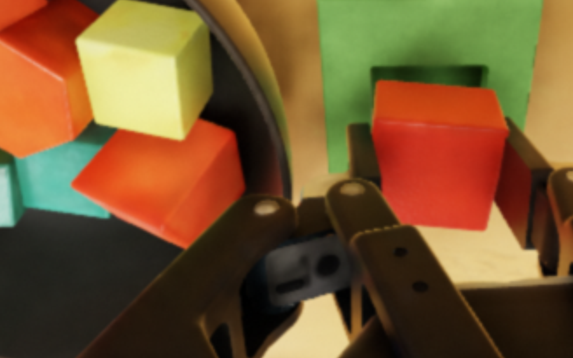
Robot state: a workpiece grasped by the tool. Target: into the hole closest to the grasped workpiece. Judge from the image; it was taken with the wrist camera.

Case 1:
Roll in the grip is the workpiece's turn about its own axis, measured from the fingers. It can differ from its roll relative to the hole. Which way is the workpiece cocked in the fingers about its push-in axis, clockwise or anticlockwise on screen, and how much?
clockwise, 4.7°
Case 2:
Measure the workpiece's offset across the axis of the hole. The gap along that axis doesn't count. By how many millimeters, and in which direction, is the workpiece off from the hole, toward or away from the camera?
1.5 mm away from the camera
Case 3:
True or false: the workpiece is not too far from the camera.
False
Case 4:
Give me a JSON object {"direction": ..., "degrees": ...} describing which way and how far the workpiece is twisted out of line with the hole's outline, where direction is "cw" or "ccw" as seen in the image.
{"direction": "cw", "degrees": 5.4}
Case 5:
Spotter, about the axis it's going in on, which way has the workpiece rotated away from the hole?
Clockwise
